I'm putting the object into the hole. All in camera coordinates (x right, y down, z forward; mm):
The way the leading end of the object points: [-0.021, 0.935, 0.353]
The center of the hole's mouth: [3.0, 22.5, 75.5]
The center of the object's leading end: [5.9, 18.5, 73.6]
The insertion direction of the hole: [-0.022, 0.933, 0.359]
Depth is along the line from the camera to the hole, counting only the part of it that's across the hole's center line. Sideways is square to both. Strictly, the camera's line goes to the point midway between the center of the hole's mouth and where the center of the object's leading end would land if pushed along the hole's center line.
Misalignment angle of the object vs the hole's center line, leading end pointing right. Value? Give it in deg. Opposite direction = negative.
0.1
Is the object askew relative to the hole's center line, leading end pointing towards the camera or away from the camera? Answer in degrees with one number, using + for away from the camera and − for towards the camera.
-0.3
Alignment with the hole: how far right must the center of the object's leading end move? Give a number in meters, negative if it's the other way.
-0.0029
